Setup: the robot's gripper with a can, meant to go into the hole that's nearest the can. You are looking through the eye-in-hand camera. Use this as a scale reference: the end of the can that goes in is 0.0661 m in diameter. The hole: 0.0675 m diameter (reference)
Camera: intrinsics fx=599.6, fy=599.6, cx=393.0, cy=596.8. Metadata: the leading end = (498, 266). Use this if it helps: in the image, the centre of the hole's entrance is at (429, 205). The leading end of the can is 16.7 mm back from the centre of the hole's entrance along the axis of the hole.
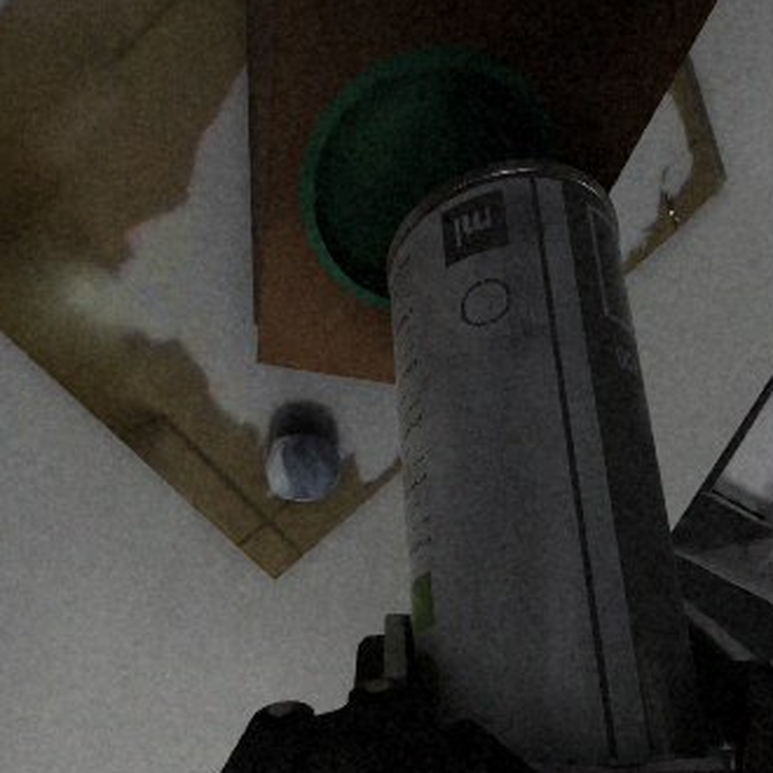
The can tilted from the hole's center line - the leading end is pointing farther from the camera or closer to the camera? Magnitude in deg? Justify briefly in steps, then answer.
Leading end at (498, 266)
50 mm back along its center line: (516, 419)
If it were straight, that would be at (520, 398)
The difference has a component of 22.3 px farther from the camera
At about 2.53 px/mm, that's 22.3 / 2.53 = 8.8 mm
Its rear end leans asin(8.8 / 50) = 10° that way, so its leading end points closer to the camera
Answer: Closer, 10°
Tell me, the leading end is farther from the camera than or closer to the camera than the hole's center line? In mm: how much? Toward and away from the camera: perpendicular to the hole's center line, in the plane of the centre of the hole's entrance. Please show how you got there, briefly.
Leading end at (498, 266), hole at (429, 205)
Gap along the axis ≈ 16.7 mm
Pushed straight in, it lands at (492, 228)
Its miss has a component of 38.5 px farther from the camera
Scale that way ≈ 3.23 px/mm
Offset = 38.5 / 3.23 = 11.9 mm
Answer: Farther, 11.9 mm
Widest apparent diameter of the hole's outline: 247 px
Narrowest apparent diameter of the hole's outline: 225 px
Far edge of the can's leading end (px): (504, 337)
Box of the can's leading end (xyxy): [386, 159, 618, 340]
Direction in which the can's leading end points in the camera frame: [-0.06, -0.97, 0.24]
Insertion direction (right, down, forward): [-0.04, -0.91, 0.41]
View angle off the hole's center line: 33°
